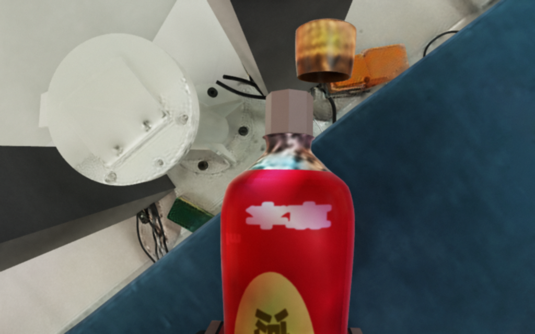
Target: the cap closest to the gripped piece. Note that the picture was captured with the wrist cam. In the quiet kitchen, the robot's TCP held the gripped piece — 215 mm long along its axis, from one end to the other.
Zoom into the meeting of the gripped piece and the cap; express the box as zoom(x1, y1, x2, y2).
zoom(170, 30, 390, 250)
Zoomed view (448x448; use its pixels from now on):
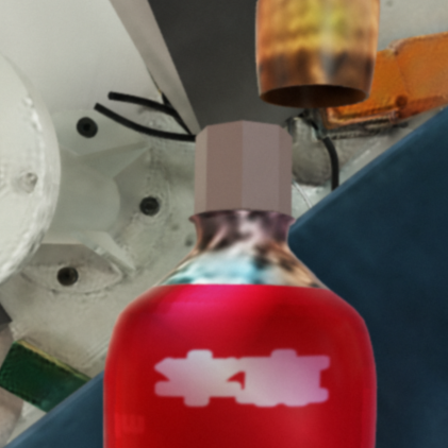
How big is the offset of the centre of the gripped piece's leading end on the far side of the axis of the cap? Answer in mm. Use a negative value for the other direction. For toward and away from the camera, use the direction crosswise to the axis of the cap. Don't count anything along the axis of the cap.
+0.7
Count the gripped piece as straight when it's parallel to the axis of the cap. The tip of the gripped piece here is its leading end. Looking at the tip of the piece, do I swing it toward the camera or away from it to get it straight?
Toward
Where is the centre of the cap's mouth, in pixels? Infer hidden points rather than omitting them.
(313, 97)
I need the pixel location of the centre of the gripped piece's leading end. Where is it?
(243, 136)
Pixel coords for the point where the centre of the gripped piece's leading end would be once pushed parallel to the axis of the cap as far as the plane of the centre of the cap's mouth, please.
(244, 97)
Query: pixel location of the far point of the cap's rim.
(311, 107)
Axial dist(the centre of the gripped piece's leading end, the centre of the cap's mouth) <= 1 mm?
No
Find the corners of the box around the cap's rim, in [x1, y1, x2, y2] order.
[263, 84, 366, 107]
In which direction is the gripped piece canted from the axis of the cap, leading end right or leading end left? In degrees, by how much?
Left, 1 degree
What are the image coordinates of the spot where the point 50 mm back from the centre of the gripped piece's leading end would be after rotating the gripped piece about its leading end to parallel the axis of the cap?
(237, 327)
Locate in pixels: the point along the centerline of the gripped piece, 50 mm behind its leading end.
(239, 328)
